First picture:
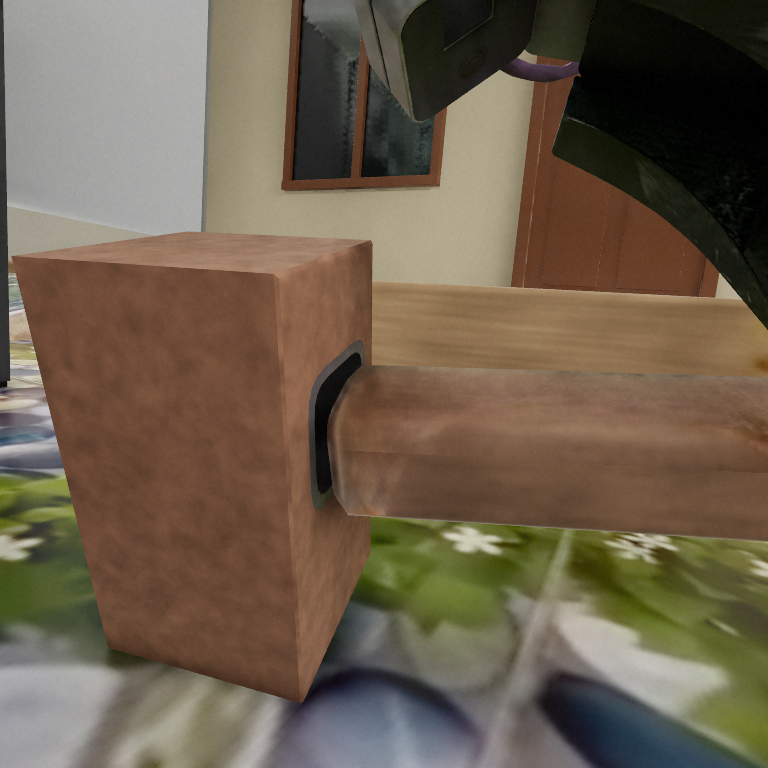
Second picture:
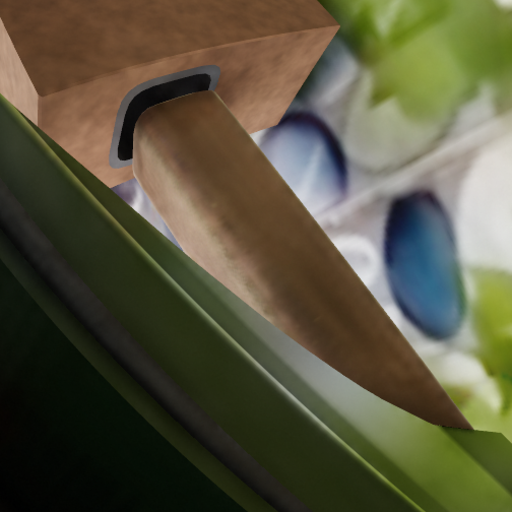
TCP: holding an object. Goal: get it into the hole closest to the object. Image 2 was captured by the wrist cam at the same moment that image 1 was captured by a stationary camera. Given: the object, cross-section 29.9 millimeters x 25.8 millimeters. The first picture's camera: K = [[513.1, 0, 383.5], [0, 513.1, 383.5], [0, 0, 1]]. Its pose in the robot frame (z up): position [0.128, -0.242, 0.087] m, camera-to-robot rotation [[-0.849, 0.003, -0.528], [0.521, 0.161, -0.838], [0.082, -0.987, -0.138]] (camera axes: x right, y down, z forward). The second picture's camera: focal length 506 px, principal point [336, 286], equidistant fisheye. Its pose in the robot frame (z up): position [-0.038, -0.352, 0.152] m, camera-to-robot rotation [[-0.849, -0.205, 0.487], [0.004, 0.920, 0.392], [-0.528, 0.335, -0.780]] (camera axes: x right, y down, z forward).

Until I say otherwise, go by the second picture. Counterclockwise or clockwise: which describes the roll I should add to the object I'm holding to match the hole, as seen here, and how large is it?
Clockwise, 5°.

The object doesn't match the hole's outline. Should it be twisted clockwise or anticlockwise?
clockwise

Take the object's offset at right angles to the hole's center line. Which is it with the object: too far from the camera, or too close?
Too far from the camera, 4.2 mm.

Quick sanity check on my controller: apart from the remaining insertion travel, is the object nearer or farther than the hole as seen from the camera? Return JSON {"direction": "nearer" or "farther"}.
{"direction": "farther"}

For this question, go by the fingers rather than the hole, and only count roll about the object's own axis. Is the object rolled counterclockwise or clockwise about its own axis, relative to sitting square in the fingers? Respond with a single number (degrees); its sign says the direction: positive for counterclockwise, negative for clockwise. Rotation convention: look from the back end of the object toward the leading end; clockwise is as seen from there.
+32

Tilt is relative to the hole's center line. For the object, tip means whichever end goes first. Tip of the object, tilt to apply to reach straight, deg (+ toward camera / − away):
7°
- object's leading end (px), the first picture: [343, 435]
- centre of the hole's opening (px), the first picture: [341, 419]
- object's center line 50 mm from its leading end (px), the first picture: [578, 444]
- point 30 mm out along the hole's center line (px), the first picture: [473, 437]
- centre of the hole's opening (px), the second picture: [162, 118]
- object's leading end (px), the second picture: [169, 129]
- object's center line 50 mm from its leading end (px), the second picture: [265, 265]
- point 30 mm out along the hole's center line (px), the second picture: [219, 200]
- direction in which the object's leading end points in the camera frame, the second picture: [-0.59, -0.79, 0.17]
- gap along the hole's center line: 1.8 mm
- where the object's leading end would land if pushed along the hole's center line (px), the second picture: [166, 124]
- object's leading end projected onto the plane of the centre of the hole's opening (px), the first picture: [336, 434]

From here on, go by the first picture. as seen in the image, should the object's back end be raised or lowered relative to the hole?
it should be lowered.

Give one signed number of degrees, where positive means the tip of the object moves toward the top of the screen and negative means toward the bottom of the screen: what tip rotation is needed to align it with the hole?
6
